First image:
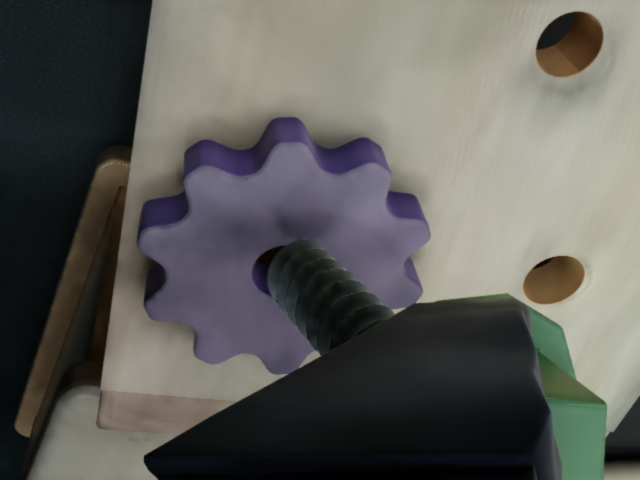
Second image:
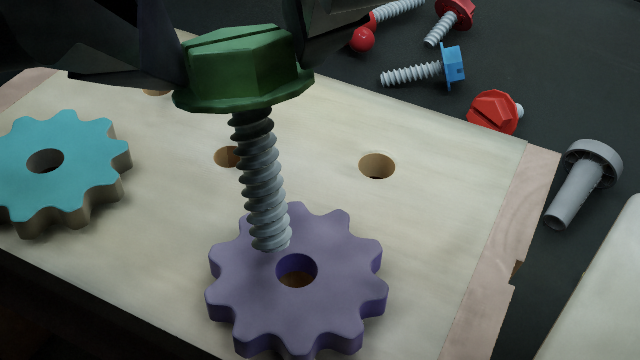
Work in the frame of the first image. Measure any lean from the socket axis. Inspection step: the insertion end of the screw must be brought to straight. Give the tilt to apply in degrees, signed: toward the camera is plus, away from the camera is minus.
10.7°
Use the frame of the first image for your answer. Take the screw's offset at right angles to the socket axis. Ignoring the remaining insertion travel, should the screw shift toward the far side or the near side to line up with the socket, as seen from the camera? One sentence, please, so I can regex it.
It should shift toward the far side.
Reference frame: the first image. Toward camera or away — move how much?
7 mm away from the camera.
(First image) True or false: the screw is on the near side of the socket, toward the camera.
True
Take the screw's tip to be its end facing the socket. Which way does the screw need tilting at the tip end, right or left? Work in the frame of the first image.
Right
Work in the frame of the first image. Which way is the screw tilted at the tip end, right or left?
Left
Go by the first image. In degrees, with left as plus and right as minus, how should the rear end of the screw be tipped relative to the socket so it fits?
+18.1°
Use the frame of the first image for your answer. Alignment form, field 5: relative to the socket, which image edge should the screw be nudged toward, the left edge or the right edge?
Left edge
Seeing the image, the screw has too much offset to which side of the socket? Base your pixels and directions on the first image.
The right
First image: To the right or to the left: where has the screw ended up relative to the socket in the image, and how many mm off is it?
To the right, 2 mm
